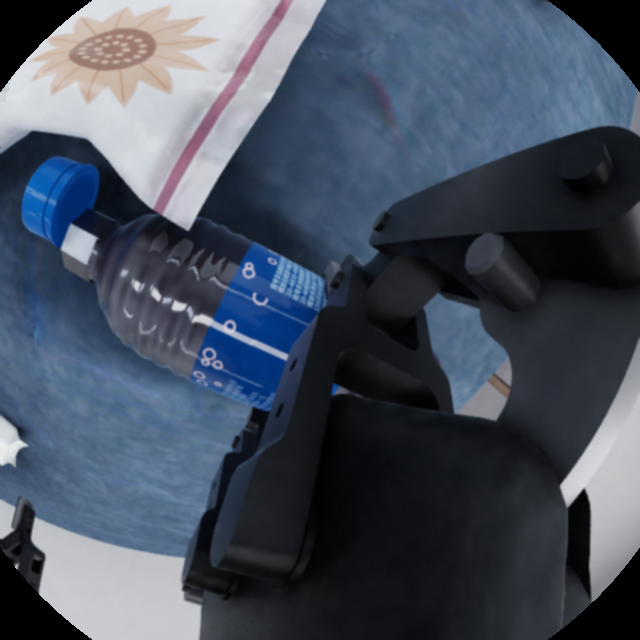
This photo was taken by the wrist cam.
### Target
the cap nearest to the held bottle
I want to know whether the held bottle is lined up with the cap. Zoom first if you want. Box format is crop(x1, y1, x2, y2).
crop(0, 110, 260, 370)
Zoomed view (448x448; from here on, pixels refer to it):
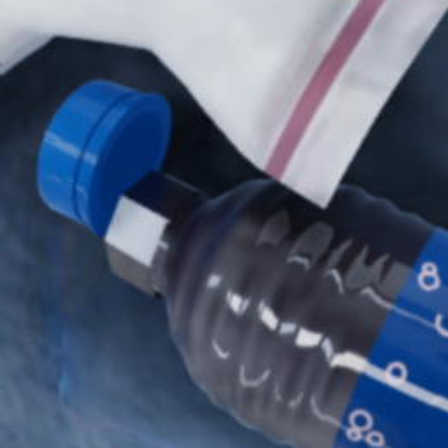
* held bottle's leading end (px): [141, 222]
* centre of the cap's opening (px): [131, 166]
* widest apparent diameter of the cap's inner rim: 118 px
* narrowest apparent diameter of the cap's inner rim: 47 px
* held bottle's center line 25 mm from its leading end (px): [218, 264]
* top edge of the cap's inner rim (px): [157, 113]
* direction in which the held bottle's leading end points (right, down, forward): [-0.85, -0.42, -0.31]
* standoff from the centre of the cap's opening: 5 mm
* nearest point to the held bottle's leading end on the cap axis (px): [147, 172]
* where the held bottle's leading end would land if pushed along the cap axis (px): [126, 216]
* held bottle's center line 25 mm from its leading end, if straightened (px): [227, 258]

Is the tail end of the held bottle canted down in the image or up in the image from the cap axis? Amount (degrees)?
4° down

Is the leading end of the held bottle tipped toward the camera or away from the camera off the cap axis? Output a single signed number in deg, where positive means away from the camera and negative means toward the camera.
10

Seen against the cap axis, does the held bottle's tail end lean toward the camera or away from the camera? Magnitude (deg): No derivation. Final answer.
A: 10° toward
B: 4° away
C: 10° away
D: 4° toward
A

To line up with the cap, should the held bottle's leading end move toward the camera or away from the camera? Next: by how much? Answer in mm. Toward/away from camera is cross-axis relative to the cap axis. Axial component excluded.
8 mm toward

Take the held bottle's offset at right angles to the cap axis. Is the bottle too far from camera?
Yes
